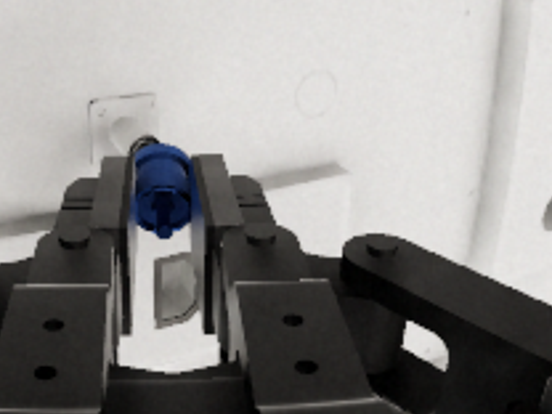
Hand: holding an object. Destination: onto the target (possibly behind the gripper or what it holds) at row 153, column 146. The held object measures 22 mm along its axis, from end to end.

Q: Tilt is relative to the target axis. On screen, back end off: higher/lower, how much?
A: Lower, 12.9°
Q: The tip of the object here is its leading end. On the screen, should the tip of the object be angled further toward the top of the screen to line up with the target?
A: No
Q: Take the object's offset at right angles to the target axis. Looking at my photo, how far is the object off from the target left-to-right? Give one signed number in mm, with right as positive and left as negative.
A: +2.0 mm
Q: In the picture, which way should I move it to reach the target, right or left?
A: left
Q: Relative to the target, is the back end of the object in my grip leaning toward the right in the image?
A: No
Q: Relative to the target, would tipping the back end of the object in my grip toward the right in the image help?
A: Yes
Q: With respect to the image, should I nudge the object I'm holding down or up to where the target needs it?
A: up
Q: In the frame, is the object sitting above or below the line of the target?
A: Below
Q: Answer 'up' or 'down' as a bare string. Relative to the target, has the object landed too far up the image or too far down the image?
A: down
